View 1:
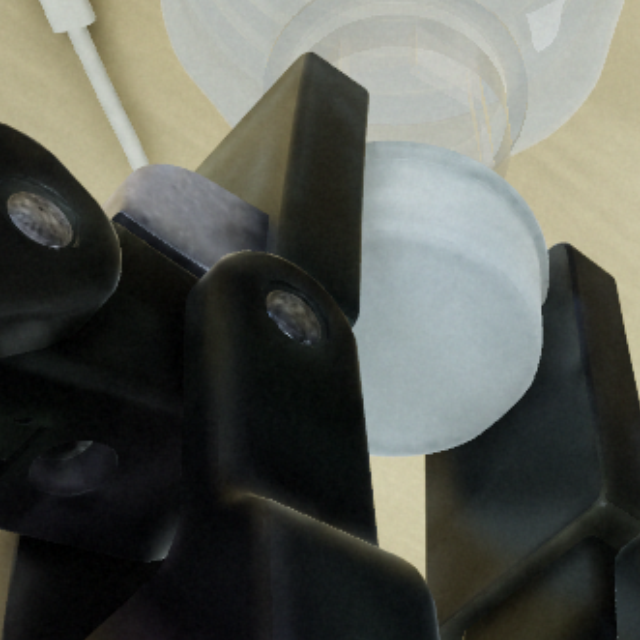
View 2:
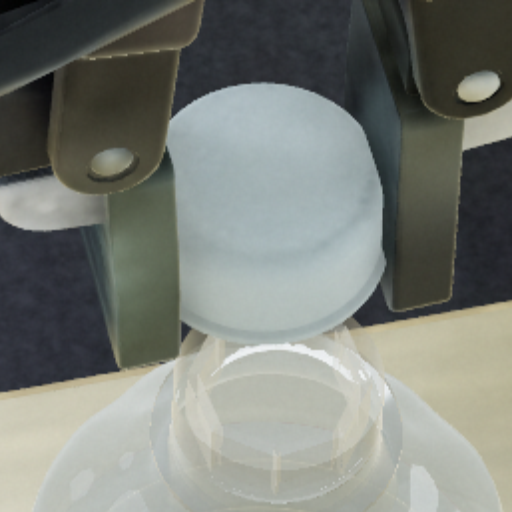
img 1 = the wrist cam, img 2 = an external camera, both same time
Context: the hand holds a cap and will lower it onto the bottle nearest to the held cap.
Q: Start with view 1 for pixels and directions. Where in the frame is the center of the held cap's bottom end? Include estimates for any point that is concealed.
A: (394, 269)
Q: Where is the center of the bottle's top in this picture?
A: (396, 150)
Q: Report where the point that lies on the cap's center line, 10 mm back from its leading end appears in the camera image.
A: (391, 337)
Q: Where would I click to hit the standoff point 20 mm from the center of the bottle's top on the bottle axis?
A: (398, 257)
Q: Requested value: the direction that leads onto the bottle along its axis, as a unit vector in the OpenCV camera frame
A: [-0.03, -0.57, 0.82]
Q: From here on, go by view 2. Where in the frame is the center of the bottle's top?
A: (279, 378)
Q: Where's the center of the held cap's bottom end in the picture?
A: (261, 237)
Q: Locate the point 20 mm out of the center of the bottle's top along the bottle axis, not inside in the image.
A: (284, 281)
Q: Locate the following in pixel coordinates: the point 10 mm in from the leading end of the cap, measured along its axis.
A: (263, 187)
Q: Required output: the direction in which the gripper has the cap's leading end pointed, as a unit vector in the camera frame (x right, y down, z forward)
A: [0.01, 0.48, 0.88]
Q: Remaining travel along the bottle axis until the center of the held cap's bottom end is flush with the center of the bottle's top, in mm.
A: 26 mm
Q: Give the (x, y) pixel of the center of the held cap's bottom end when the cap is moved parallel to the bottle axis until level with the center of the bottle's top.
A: (255, 367)
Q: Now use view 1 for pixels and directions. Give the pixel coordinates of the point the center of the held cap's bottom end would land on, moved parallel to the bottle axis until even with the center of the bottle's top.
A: (393, 125)
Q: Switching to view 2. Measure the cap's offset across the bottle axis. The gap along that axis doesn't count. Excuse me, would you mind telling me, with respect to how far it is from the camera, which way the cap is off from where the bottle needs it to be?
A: Too far from the camera
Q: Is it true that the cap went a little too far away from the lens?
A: Yes
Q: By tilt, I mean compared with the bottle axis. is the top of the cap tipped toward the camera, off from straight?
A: yes
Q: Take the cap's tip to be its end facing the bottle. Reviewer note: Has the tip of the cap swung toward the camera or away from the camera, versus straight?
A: The tip has swung 2° away from the camera.
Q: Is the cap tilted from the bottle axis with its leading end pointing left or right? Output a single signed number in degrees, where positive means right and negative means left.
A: 1
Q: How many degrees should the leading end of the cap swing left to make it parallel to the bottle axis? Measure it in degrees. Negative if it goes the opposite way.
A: 1
